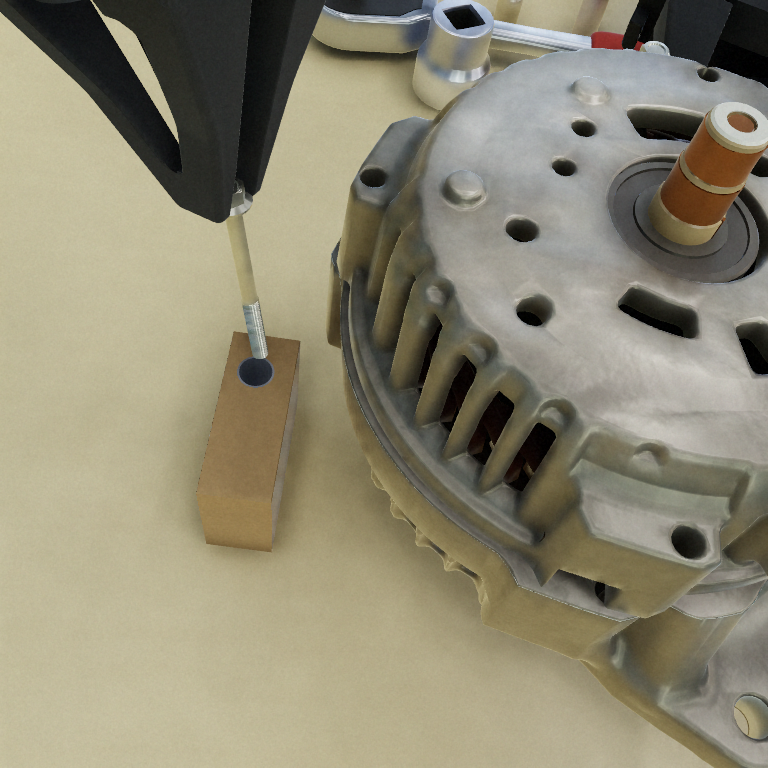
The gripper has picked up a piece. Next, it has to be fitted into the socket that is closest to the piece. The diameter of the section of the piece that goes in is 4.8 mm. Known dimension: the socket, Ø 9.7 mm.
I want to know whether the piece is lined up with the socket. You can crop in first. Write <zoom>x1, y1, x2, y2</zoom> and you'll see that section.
<zoom>190, 280, 320, 410</zoom>
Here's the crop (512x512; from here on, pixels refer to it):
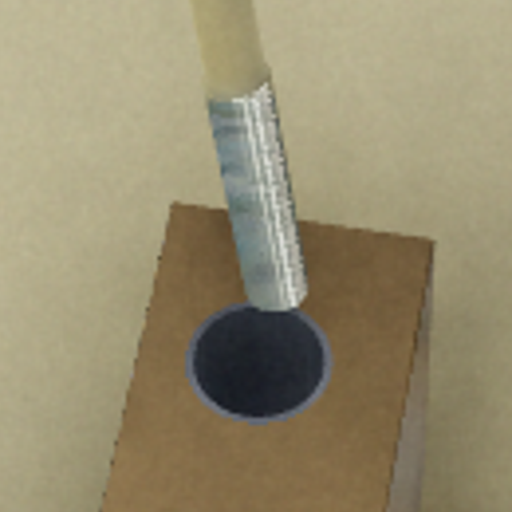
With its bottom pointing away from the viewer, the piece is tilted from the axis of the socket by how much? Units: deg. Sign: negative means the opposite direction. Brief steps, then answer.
If it were straight, the piece would be seen about 33° from end-on
It's seen about 39° from end-on
Its upper end leans 39 - 33 = 6° away from the viewer, so its bottom points toward the viewer
Answer: -6
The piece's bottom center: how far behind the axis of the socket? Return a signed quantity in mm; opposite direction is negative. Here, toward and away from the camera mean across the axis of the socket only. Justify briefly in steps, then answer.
Bottom at (278, 292), socket at (259, 361)
Gap along the axis ≈ 1.4 mm
Pushed straight in, it lands at (278, 302)
Its miss has a component of 58.7 px away from the viewer
Scale that way ≈ 11.26 px/mm
Offset = 58.7 / 11.26 = 5.2 mm
Answer: 5.2
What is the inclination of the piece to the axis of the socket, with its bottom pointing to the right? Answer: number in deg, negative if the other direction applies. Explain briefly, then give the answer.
Bottom at (278, 292)
20 mm back along its center line: (243, 116)
If it were straight, that would be at (274, 137)
The difference has a component of 29.6 px to the left
At about 14.41 px/mm, that's 29.6 / 14.41 = 2.1 mm
Its upper end leans asin(2.1 / 20) = 6° that way, so its bottom points to the right
Answer: 6
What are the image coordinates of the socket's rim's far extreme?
(257, 306)
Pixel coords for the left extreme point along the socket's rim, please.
(192, 363)
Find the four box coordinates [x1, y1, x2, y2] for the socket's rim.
[192, 306, 325, 417]
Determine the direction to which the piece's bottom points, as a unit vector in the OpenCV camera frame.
[0.00, 0.59, 0.81]
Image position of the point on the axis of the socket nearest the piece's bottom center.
(258, 351)
